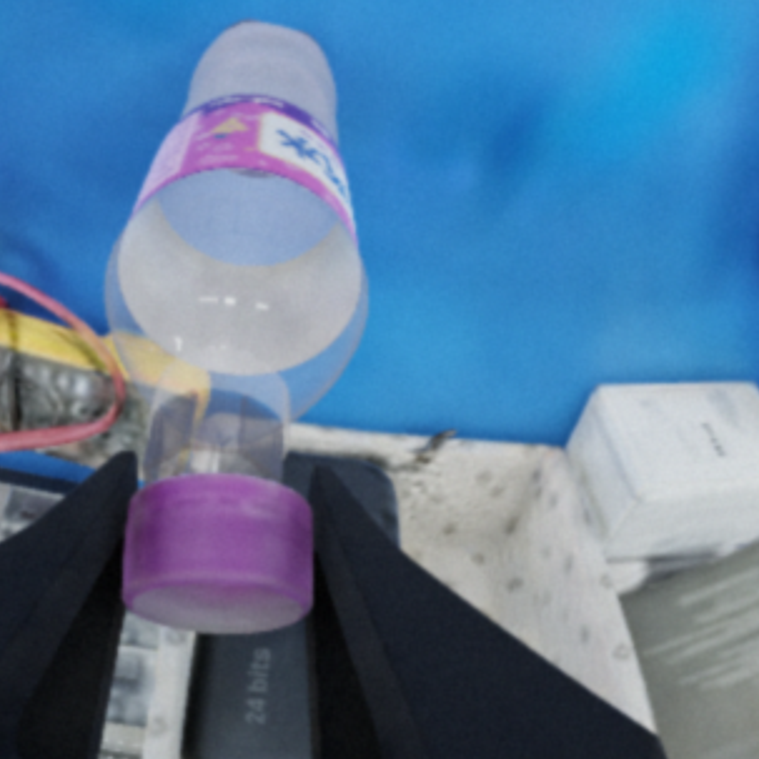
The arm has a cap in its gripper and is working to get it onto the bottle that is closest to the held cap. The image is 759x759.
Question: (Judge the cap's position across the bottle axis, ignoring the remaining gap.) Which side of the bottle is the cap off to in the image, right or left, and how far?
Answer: Right, 1.9 mm
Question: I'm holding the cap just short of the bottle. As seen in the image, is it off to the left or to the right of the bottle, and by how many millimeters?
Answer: To the right, 1.9 mm
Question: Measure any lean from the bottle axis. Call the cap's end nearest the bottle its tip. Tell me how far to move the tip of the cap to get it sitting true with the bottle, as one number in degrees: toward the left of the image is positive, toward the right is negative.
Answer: -4°
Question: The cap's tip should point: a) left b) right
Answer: b
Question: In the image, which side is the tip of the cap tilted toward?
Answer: Left
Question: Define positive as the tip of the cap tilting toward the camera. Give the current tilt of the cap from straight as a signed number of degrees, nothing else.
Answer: 11
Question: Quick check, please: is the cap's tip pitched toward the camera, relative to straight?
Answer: Yes
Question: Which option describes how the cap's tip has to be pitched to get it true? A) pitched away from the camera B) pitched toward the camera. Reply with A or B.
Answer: A
